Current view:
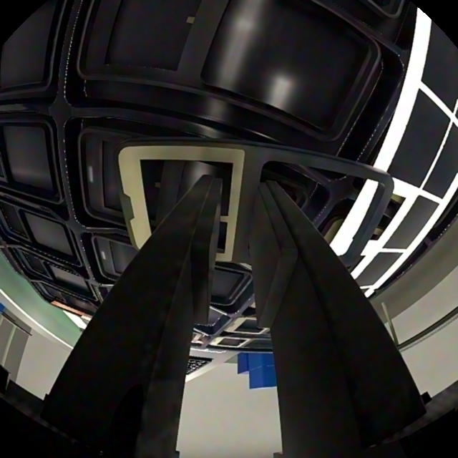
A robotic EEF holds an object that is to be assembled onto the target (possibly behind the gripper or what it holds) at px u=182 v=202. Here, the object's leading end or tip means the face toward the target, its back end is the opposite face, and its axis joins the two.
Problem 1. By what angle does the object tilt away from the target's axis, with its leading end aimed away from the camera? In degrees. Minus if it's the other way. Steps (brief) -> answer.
Leading end at (260, 208)
10 mm back along its center line: (262, 224)
If it were straight, that would be at (263, 227)
The difference has a component of 2.1 px closer to the camera
At about 2.35 px/mm, that's 2.1 / 2.35 = 0.9 mm
Its back end leans asin(0.9 / 10) = 5° that way, so its leading end points farther from the camera
Final answer: 5
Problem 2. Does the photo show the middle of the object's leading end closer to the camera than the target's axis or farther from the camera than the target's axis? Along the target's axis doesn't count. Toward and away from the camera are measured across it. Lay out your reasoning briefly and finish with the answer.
Leading end at (260, 208), target at (182, 202)
Gap along the axis ≈ 10.9 mm
Pushed straight on, it lands at (257, 193)
Its miss has a component of 16.1 px closer to the camera
Scale that way ≈ 1.99 px/mm
Offset = 16.1 / 1.99 = 8.1 mm
Final answer: Closer
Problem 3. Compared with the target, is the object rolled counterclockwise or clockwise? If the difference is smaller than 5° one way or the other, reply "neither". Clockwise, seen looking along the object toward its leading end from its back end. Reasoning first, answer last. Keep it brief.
Across its leading end, its midline runs from (126, 199) to (371, 222)
Matched to the target, that would run from (124, 168) to (356, 244)
So it's rolled about 15° counterclockwise
Final answer: Counterclockwise
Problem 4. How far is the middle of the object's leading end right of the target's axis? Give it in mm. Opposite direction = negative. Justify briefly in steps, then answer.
Leading end at (260, 208), target at (182, 202)
Gap along the axis ≈ 10.9 mm
Pushed straight on, it lands at (257, 193)
Its miss has a component of 74.6 px right
Scale that way ≈ 2.4 px/mm
Offset = 74.6 / 2.4 = 31.1 mm
Final answer: 31.1
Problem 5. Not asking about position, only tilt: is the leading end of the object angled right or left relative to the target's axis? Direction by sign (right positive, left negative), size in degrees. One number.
2
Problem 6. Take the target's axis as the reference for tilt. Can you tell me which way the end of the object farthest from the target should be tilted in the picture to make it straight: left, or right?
Right
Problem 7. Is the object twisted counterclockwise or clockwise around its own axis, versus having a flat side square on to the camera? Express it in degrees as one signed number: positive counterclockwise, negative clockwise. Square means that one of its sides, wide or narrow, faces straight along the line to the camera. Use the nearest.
-18
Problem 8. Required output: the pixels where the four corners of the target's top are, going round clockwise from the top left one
(76, 126), (316, 192), (266, 261), (84, 215)
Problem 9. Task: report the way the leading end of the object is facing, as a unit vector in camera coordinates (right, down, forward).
[0.03, -0.61, 0.79]
